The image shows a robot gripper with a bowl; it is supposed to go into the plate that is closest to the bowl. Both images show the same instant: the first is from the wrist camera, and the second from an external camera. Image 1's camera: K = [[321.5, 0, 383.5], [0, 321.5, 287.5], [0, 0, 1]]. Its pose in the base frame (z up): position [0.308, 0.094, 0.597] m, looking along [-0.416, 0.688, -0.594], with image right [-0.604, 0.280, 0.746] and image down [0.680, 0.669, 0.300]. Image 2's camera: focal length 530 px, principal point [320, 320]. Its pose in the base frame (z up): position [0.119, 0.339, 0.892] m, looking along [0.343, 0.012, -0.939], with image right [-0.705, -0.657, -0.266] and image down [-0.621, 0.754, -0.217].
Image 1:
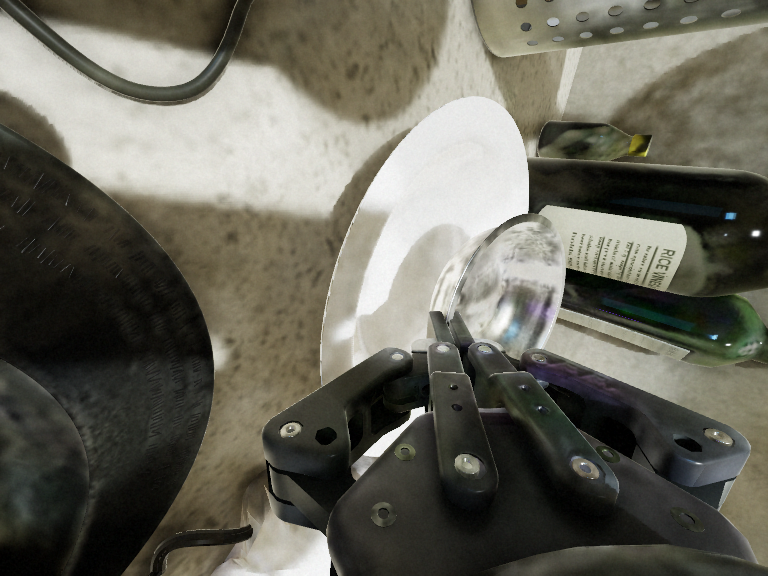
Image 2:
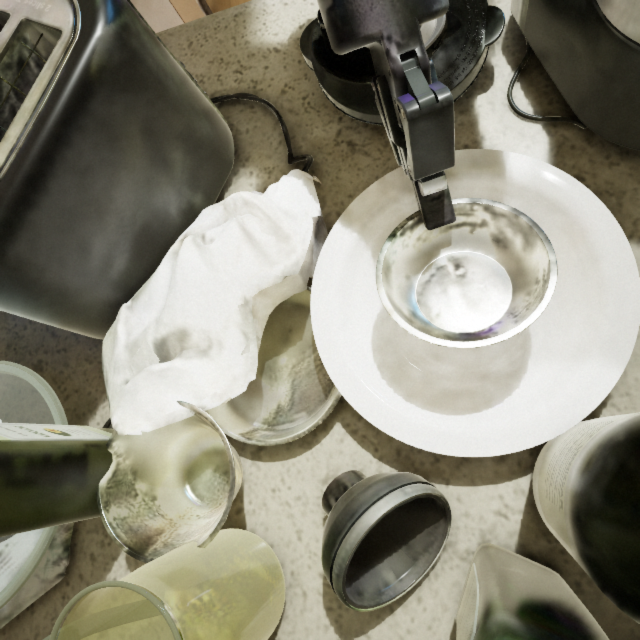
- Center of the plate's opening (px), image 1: [457, 294]
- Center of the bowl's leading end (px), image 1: [470, 298]
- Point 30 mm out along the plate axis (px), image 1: [500, 309]
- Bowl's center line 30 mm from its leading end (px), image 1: [511, 313]
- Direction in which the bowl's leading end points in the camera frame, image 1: [-0.58, -0.26, 0.77]
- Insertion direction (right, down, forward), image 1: [-0.75, -0.30, 0.59]
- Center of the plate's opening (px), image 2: [462, 293]
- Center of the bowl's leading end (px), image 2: [462, 291]
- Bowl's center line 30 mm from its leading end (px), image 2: [462, 268]
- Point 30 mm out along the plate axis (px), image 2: [461, 281]
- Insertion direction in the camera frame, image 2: [0.27, 0.22, 0.94]
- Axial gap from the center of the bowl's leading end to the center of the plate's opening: 9 mm
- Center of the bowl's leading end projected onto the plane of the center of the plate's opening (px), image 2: [463, 294]
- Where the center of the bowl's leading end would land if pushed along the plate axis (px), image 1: [458, 294]

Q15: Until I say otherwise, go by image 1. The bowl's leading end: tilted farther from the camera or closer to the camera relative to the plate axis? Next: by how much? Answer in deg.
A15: Farther, 14°

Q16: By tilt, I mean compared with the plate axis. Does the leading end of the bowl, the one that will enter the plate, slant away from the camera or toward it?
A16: away

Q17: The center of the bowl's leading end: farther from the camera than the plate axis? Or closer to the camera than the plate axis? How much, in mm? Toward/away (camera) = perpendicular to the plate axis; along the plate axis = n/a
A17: Farther, 1 mm

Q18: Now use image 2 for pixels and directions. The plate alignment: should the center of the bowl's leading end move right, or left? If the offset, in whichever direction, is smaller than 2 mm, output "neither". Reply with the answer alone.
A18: neither
